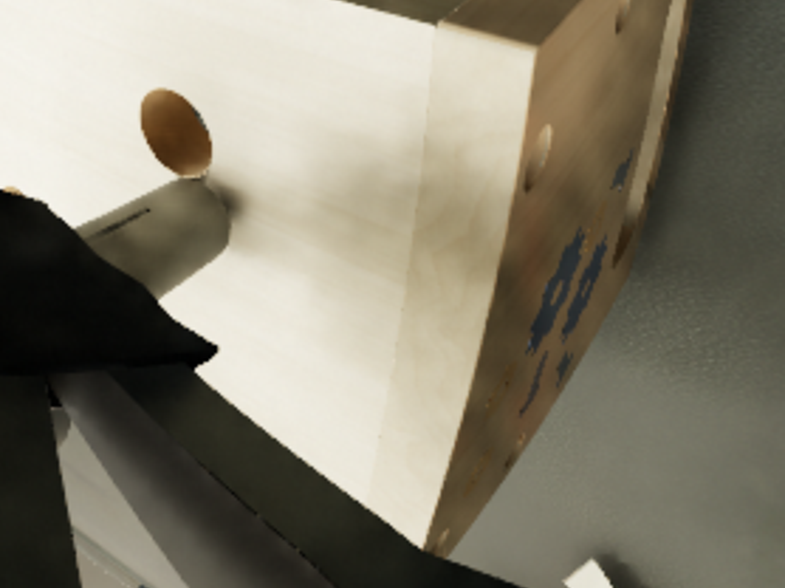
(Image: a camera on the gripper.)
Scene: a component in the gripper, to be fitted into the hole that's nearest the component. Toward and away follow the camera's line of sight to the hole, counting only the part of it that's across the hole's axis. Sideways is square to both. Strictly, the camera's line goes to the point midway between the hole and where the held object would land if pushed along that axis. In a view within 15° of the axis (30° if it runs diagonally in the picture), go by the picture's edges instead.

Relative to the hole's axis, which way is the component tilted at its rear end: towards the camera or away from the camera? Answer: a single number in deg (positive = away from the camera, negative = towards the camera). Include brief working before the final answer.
Leading end at (194, 219)
10 mm back along its center line: (154, 243)
If it were straight, that would be at (150, 249)
The difference has a component of 5.8 px towards the camera
At about 3.58 px/mm, that's 5.8 / 3.58 = 1.6 mm
Its rear end leans asin(1.6 / 10) = 9° that way, so its leading end points away from the camera
So: -9
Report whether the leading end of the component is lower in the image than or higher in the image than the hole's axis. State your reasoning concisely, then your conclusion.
Leading end at (194, 219), hole at (174, 133)
Gap along the axis ≈ 3.1 mm
Pushed straight in, it lands at (207, 210)
Its miss has a component of 81.8 px down in the image
Scale that way ≈ 6.2 px/mm
Offset = 81.8 / 6.2 = 13.2 mm
So: Lower
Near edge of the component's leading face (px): (223, 202)
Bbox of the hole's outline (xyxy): [139, 88, 212, 177]
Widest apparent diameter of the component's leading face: 90 px
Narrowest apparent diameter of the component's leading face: 65 px
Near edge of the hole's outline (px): (200, 114)
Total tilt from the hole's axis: 10°
